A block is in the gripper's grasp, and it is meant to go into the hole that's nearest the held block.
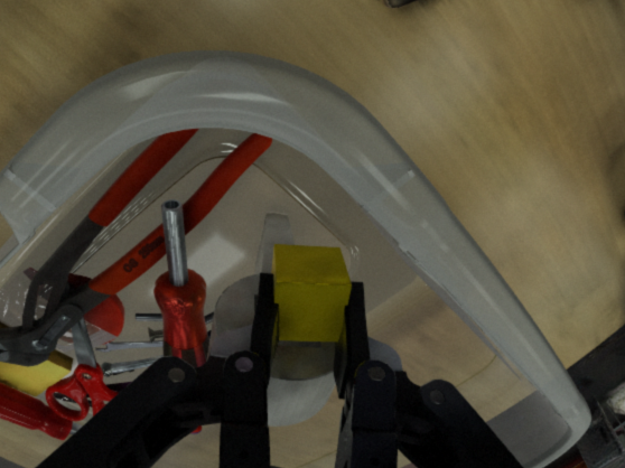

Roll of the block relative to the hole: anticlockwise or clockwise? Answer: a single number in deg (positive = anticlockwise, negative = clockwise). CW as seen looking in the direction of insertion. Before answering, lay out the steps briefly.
Across its leading end, its midline runs from (269, 318) to (335, 320)
Matched to the hole, that would run from (269, 318) to (335, 319)
So it's rolled about 2° clockwise
=> -2

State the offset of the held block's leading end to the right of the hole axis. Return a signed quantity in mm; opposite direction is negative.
5.8

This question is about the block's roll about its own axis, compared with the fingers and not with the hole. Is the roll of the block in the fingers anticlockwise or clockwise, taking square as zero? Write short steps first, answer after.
Across its leading end, its midline runs from (269, 318) to (335, 320)
Square in the fingers, that would run from (269, 316) to (335, 322)
So it's rolled about 5° anticlockwise
=> anticlockwise

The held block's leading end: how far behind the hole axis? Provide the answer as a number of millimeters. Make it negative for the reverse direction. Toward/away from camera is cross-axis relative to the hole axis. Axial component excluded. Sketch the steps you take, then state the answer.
Leading end at (302, 319), hole at (286, 320)
Gap along the axis ≈ 12.7 mm
Pushed straight in, it lands at (295, 340)
Its miss has a component of 16.5 px toward the viewer
Scale that way ≈ 1.82 px/mm
Offset = 16.5 / 1.82 = 9.1 mm
=> -9.1

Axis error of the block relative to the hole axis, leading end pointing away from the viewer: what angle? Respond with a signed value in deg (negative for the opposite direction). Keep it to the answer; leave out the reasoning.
-8

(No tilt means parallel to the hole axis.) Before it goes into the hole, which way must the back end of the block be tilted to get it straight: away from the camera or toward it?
The back end must be tilted 8° toward the camera.

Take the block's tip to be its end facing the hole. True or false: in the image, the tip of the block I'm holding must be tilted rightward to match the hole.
False

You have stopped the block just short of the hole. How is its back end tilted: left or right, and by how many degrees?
Left, 8°

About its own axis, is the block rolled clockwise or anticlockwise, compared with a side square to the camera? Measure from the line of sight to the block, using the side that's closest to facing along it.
anticlockwise

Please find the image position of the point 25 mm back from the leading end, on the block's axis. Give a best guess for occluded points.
(311, 263)

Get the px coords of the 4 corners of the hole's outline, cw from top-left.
(254, 294), (314, 300), (321, 348), (255, 343)

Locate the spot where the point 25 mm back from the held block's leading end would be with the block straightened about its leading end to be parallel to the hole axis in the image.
(318, 271)
